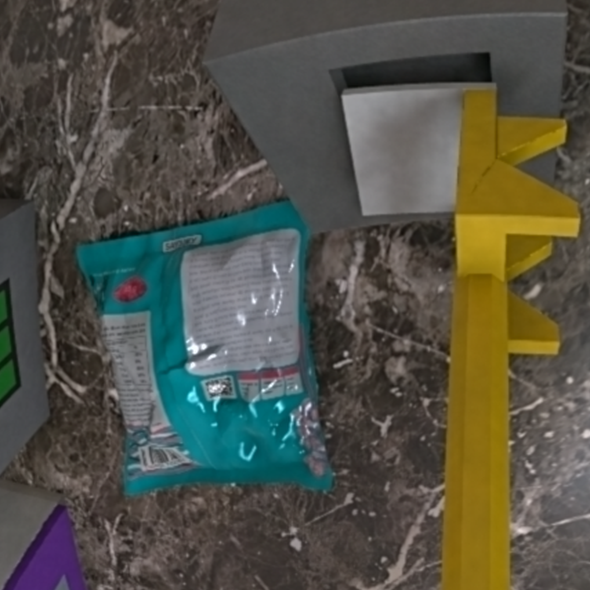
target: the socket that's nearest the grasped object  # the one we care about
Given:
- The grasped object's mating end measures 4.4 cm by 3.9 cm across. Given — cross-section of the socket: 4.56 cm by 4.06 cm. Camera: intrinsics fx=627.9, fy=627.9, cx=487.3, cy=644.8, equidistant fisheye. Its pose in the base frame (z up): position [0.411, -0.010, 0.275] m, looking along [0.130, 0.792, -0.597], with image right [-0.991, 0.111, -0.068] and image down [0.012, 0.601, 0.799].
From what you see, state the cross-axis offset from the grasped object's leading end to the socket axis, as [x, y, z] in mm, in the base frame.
[0.1, -4.1, 3.8]
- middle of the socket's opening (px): (419, 111)
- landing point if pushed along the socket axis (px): (424, 123)
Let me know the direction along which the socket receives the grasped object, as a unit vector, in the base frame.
[0.00, -0.68, -0.73]
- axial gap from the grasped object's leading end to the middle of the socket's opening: 10.2 mm
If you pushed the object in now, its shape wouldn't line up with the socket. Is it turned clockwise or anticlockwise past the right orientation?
It's turned clockwise past it.
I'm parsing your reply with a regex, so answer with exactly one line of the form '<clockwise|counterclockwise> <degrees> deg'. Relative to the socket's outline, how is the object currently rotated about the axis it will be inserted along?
clockwise 3 deg
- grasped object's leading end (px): (423, 148)
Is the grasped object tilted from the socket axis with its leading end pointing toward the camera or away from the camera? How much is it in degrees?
away, 19°
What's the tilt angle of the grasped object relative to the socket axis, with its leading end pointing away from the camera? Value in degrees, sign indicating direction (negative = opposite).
+19
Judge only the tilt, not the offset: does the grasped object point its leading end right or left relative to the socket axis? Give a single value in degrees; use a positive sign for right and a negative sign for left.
+4
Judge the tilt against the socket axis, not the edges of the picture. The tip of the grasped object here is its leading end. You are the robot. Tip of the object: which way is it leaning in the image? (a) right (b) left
a
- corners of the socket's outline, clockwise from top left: (327, 69), (490, 51), (496, 152), (364, 163)
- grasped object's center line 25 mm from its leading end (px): (416, 196)
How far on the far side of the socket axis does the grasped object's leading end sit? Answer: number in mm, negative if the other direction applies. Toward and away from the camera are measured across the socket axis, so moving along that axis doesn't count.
+5.4
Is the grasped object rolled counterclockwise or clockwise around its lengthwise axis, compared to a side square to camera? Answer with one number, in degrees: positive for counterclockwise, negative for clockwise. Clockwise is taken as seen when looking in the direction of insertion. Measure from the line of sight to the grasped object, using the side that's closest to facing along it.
+10
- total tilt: 19°
